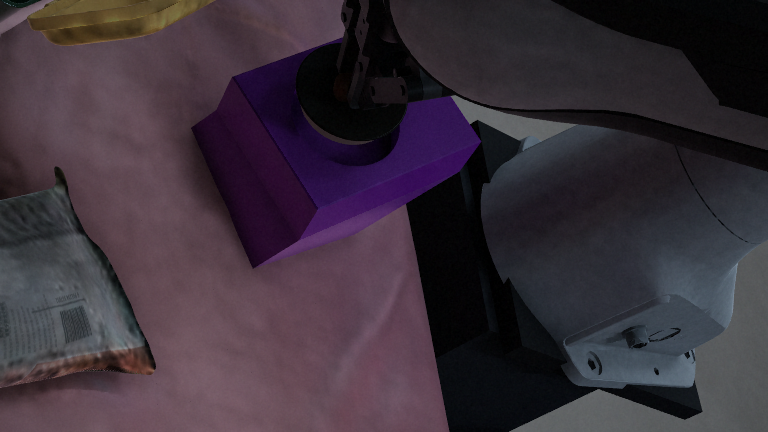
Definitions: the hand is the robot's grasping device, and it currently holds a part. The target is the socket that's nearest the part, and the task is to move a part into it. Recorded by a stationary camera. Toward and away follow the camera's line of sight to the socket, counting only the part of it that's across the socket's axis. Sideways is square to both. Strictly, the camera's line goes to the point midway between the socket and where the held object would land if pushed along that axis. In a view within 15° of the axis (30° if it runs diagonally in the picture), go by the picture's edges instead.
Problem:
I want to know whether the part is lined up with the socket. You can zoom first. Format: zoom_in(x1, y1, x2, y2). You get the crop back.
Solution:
zoom_in(190, 0, 440, 250)
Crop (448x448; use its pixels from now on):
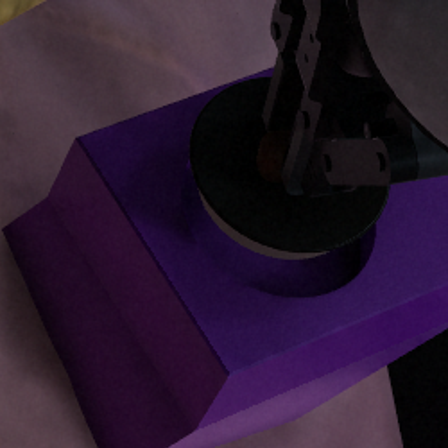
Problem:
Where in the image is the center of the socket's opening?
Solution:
(279, 209)
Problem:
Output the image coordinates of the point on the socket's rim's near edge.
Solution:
(237, 280)
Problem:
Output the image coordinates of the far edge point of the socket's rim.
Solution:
(319, 140)
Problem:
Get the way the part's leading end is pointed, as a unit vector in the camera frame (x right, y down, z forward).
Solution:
[-0.27, 0.48, 0.84]
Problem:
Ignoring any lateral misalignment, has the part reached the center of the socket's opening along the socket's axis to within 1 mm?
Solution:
no
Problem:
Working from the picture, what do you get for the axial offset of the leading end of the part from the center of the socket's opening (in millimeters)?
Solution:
12.5 mm
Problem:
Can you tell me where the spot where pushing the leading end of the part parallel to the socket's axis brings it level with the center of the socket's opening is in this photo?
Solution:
(266, 210)
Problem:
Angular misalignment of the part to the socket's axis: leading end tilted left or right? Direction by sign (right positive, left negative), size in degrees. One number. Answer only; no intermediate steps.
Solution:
3
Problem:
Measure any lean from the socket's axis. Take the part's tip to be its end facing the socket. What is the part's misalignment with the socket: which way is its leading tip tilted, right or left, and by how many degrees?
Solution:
Right, 3 degrees
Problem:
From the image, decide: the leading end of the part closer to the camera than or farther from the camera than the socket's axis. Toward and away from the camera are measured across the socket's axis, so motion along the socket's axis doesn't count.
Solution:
closer
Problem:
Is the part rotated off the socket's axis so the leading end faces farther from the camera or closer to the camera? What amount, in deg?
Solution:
farther, 2 degrees
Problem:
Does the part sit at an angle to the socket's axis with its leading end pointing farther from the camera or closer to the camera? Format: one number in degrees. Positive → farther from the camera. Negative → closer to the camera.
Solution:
2
